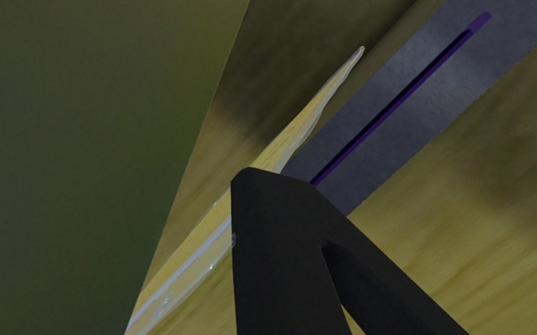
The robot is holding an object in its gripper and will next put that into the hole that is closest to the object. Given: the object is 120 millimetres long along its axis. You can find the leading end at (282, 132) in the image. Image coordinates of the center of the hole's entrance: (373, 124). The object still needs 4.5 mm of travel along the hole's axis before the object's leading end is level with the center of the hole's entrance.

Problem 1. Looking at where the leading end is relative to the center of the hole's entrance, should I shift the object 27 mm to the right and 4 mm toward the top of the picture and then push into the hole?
Not yet. Swing the object's rear end 4° to the left and 4° toward the top of the picture, pivoting on its leading end. Then make that move, and guide it straight in.
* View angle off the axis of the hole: 19°
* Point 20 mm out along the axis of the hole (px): (358, 143)
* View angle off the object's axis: 25°
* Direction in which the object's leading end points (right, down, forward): [0.31, -0.34, 0.89]
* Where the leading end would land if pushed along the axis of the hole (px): (287, 128)
